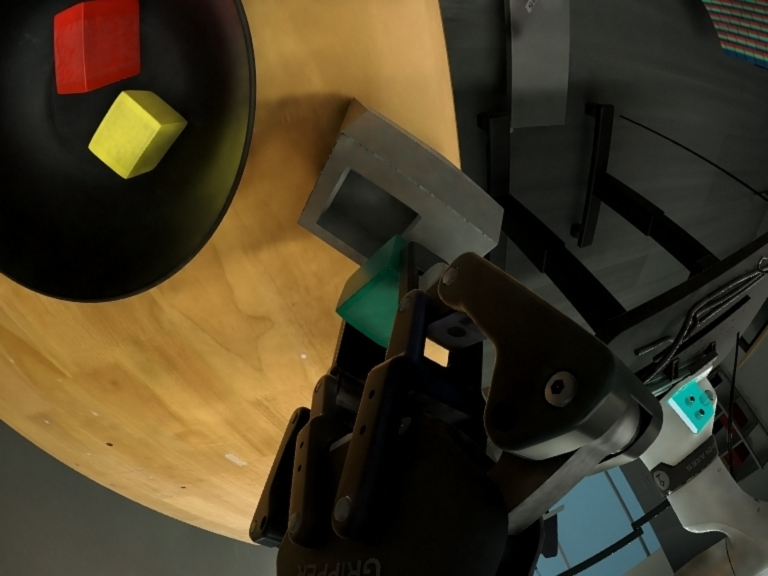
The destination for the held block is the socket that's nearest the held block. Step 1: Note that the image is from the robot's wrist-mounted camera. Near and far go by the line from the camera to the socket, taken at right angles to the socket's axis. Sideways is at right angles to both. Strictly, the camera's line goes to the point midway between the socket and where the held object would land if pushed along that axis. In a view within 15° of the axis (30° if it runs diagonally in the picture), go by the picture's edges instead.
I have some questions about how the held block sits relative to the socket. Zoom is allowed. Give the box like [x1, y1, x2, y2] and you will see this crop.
[290, 110, 570, 390]
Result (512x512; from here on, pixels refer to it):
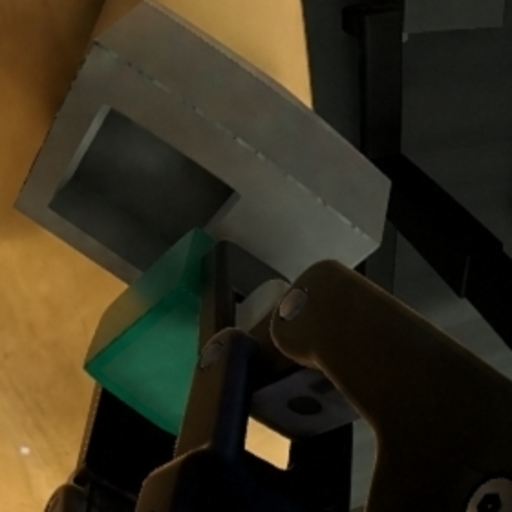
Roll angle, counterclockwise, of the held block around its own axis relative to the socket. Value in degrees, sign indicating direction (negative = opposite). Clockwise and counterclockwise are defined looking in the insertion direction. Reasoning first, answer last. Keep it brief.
Across its leading end, its midline runs from (147, 267) to (244, 351)
Matched to the socket, that would run from (140, 276) to (252, 343)
So it's rolled about 11° clockwise
So: -11
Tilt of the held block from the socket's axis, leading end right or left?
left
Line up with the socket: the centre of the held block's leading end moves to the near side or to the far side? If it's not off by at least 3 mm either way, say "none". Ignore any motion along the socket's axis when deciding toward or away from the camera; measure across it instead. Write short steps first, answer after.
Leading end at (197, 310), socket at (137, 201)
Gap along the axis ≈ 6.6 mm
Pushed straight in, it lands at (206, 292)
Its miss has a component of 46.3 px to the far side
Scale that way ≈ 2.89 px/mm
Offset = 46.3 / 2.89 = 16.0 mm
So: near side
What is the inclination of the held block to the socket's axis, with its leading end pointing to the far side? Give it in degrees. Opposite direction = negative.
18
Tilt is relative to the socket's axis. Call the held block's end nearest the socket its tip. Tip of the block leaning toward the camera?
No
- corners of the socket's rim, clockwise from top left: (105, 99), (244, 196), (163, 286), (46, 207)
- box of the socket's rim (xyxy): [46, 99, 244, 286]
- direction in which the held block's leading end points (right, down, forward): [0.11, -0.56, 0.82]
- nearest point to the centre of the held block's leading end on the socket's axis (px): (125, 217)
